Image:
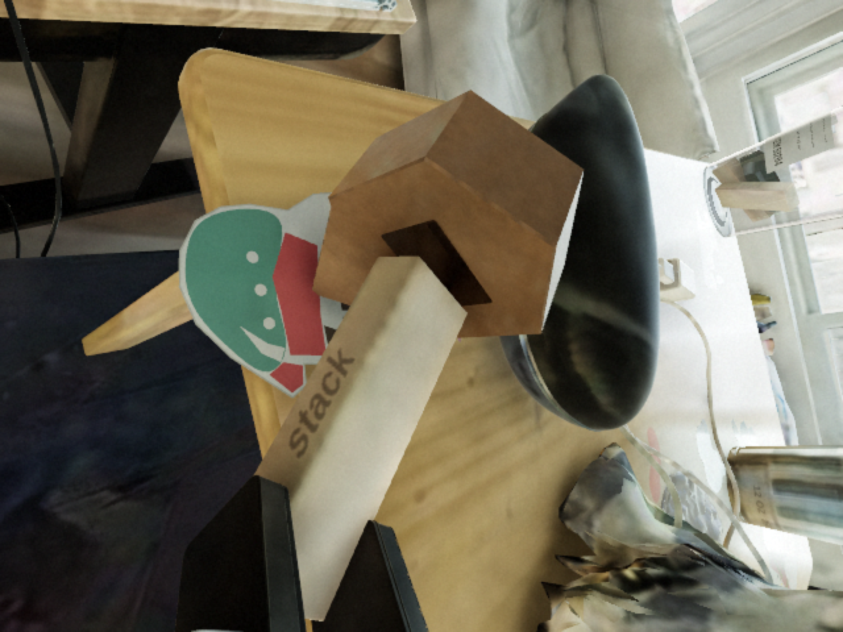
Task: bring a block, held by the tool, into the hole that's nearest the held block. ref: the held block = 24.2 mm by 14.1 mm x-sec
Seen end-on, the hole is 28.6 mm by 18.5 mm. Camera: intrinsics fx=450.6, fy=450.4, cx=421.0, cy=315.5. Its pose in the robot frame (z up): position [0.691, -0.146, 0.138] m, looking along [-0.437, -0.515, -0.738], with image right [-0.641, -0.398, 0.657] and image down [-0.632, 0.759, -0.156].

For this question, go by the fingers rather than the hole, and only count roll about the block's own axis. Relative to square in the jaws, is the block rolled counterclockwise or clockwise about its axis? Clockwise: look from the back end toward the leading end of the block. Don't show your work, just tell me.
Clockwise
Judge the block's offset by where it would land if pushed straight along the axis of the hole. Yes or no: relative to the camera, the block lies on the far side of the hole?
Yes
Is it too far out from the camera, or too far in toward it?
Too far out from the camera, 1.9 mm.
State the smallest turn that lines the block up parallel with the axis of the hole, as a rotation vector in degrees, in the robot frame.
[8, 0, -6]
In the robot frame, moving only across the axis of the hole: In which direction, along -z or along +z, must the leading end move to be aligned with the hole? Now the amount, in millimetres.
+z, 2.1 mm
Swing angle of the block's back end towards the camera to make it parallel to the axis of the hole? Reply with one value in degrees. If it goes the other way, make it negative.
+10
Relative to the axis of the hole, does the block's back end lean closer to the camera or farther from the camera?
Farther
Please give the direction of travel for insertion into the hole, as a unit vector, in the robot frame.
[0.00, -1.00, 0.00]
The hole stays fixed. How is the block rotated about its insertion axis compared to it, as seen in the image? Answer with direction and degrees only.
clockwise 6 degrees
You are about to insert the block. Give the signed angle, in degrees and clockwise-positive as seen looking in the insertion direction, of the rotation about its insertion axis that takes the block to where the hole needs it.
-6°
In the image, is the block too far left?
Yes
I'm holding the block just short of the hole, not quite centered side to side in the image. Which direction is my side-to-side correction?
Rightward.
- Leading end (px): (424, 285)
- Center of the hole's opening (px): (437, 269)
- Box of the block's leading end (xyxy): [377, 255, 468, 313]
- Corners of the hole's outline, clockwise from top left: (379, 235), (434, 219), (493, 302), (439, 308)
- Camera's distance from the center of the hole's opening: 11.6 cm
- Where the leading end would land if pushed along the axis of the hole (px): (431, 271)
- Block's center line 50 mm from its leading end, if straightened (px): (324, 468)
